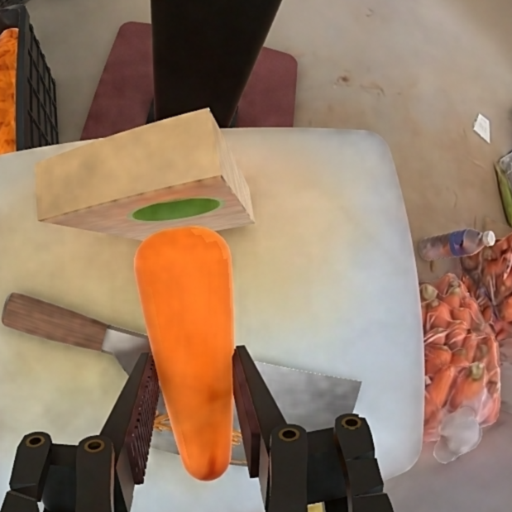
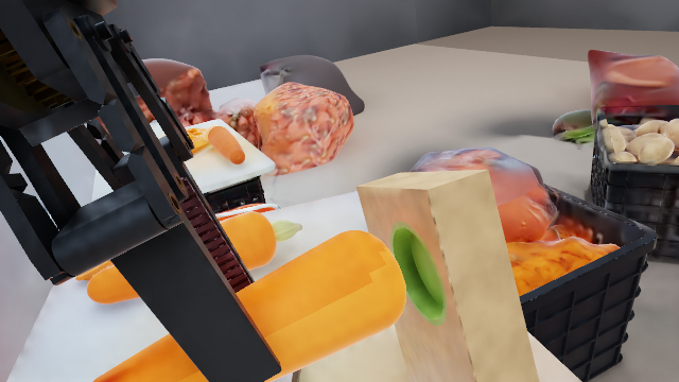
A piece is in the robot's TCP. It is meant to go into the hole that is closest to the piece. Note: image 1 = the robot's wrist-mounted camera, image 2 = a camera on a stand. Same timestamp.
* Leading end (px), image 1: [178, 227]
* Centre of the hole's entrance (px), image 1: [176, 210]
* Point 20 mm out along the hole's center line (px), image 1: [182, 250]
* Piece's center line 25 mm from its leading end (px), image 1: [184, 280]
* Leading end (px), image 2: [393, 264]
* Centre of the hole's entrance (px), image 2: [415, 272]
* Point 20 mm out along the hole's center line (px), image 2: [377, 287]
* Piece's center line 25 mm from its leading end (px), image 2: [344, 289]
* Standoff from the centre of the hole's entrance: 10.1 mm
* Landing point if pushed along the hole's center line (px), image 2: [413, 256]
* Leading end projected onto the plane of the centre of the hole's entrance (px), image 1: [175, 206]
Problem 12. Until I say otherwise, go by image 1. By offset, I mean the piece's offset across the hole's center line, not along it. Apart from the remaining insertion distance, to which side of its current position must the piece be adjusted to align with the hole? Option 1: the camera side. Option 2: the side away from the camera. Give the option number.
2
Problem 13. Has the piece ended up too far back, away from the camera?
No
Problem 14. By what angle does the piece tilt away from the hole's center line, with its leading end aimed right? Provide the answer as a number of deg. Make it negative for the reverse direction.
1.0
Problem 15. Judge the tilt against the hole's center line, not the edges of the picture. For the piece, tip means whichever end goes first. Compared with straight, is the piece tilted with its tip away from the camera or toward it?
It's tilted with its tip toward the camera.
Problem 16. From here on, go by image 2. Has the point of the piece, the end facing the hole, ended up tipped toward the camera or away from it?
Toward the camera
